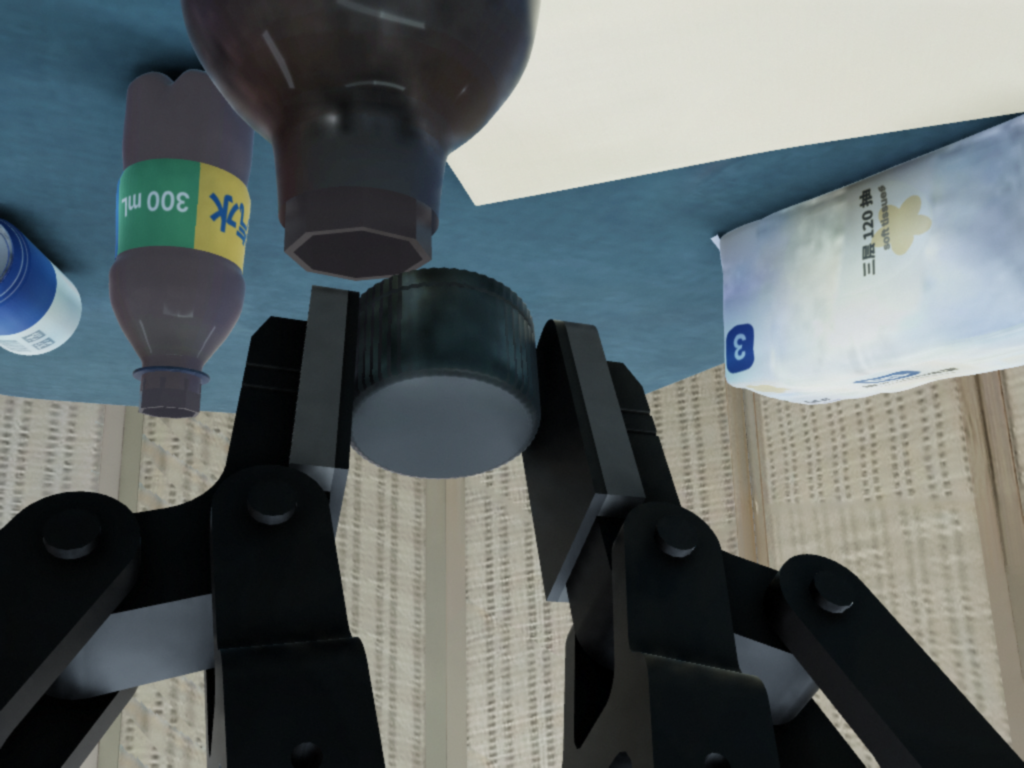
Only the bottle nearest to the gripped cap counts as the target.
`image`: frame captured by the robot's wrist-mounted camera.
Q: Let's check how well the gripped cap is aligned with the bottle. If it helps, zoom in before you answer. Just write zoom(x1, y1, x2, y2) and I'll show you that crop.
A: zoom(150, 110, 640, 600)
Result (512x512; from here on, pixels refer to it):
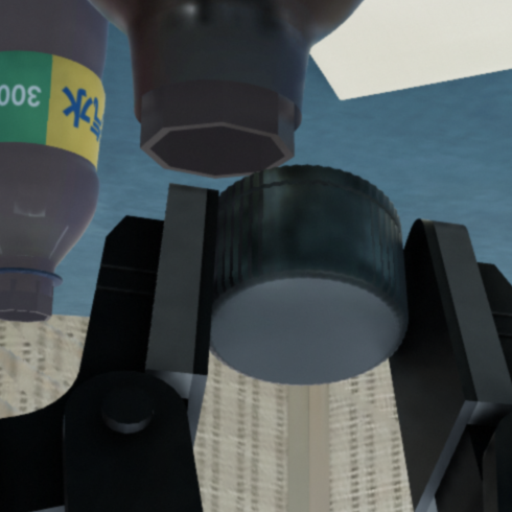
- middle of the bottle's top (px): (217, 152)
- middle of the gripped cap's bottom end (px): (303, 232)
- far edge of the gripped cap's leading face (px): (298, 292)
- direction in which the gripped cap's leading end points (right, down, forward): [-0.06, -0.79, 0.61]
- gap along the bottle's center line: 15.6 mm
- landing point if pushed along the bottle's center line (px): (303, 137)
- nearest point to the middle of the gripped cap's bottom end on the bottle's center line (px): (215, 245)
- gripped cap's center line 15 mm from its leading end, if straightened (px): (302, 329)
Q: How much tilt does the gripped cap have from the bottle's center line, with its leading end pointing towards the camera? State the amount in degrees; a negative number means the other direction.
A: -24
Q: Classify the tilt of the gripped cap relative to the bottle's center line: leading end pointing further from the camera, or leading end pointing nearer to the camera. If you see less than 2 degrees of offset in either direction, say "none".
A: further
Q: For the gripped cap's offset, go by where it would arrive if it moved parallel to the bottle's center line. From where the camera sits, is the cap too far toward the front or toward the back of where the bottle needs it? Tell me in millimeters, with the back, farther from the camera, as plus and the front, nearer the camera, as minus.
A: -7.6 mm
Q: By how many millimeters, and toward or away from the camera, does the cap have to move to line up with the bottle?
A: 7.6 mm away from the camera.
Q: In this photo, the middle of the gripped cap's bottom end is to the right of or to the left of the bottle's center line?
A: right
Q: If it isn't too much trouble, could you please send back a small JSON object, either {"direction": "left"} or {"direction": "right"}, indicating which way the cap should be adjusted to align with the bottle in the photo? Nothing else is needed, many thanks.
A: {"direction": "left"}
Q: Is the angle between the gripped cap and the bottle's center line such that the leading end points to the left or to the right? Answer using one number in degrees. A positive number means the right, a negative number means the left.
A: 0
